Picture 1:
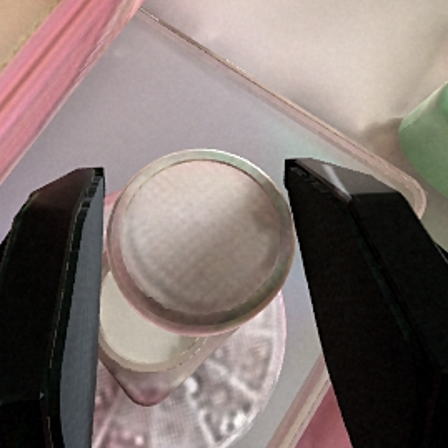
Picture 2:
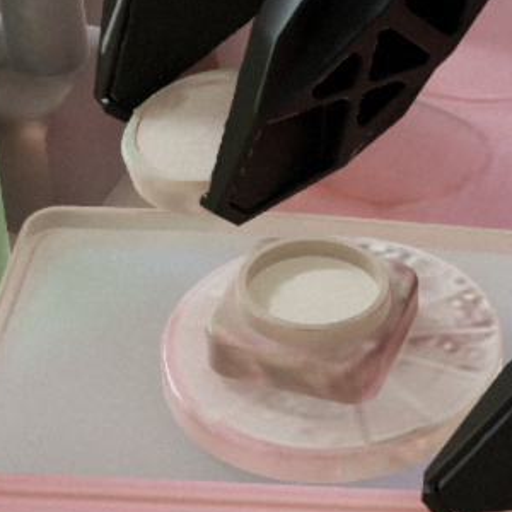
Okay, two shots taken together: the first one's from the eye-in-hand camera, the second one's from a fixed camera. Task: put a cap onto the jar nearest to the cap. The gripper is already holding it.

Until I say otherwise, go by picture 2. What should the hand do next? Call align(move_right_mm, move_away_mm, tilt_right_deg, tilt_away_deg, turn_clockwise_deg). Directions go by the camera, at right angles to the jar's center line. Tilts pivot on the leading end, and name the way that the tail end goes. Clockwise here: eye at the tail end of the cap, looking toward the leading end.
align(12.9, -4.1, 11, 2, 0)
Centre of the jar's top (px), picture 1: (152, 303)
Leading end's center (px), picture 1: (199, 242)
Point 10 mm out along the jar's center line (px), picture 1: (149, 303)
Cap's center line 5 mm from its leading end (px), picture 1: (201, 234)
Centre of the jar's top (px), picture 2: (312, 280)
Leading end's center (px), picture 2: (224, 154)
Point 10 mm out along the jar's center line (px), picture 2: (310, 232)
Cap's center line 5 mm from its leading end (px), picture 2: (217, 130)
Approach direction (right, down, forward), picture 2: [-0.01, 0.78, 0.63]
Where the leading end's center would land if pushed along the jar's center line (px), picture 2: (233, 270)
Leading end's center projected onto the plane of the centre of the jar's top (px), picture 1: (197, 251)
